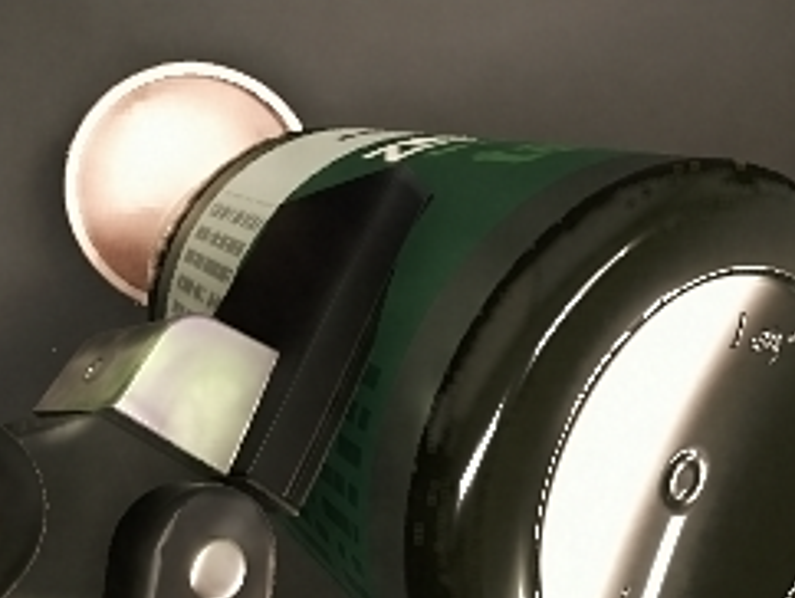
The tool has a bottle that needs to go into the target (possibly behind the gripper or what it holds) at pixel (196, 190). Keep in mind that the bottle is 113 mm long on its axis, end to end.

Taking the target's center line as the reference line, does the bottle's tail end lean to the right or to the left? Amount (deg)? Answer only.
14.7 degrees right

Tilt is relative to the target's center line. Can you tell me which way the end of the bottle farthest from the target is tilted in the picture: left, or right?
Right

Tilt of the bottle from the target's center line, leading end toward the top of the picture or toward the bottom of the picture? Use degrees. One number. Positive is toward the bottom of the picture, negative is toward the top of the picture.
-4.2

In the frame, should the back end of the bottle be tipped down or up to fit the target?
up

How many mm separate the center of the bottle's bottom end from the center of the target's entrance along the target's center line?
Hard to tell when looking along the axis: roughly 0 to 12 mm. A look from the side would help.

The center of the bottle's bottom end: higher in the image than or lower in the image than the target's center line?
lower

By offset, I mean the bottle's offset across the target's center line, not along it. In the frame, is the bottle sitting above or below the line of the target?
Below

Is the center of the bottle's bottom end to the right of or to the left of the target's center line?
right

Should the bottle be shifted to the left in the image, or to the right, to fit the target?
It should be shifted to the left.
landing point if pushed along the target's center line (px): [254, 271]
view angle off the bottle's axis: 25.4 degrees
